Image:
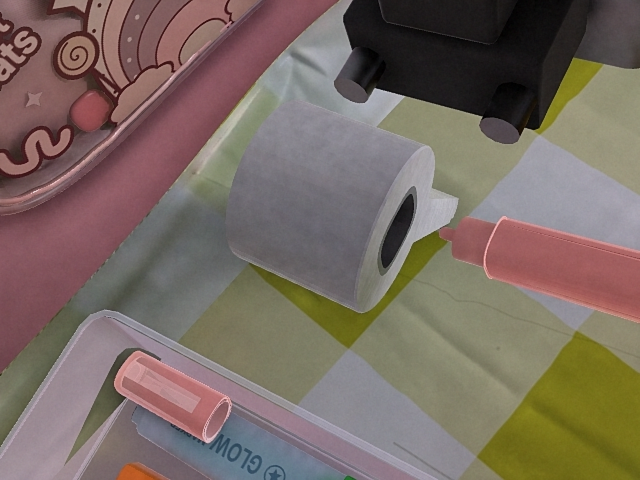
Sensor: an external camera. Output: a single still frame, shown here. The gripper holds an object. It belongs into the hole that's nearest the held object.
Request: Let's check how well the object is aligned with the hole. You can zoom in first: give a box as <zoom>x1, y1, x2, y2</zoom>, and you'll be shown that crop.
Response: <zoom>260, 20, 640, 400</zoom>
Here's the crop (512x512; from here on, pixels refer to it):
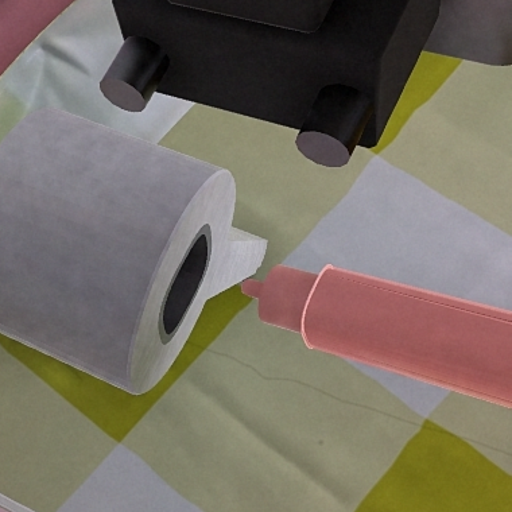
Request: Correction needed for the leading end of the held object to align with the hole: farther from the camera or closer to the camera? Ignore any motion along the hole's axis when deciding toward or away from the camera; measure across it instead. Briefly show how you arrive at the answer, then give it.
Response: Leading end at [242, 285], hole at [186, 285]
Gap along the axis ≈ 10.8 mm
Pushed straight in, it lands at [190, 264]
Its miss has a component of 3.2 px closer to the camera
Scale that way ≈ 1.17 px/mm
Offset = 3.2 / 1.17 = 2.7 mm
=> farther
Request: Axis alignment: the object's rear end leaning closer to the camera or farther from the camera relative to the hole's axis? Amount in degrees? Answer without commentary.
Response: closer, 14°
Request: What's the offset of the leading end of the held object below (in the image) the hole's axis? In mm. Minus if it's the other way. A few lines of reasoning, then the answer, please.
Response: Leading end at [242, 285], hole at [186, 285]
Gap along the axis ≈ 10.8 mm
Pushed straight in, it lands at [190, 264]
Its miss has a component of 20.8 px up in the image
Scale that way ≈ 5.07 px/mm
Offset = 20.8 / 5.07 = 4.1 mm
=> -4.1
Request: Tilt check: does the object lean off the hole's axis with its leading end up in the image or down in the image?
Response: down
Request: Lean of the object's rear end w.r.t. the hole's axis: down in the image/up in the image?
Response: up
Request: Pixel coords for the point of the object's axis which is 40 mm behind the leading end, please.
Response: [453, 343]
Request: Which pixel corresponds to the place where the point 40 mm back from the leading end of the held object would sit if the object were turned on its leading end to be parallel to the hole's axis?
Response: [449, 368]
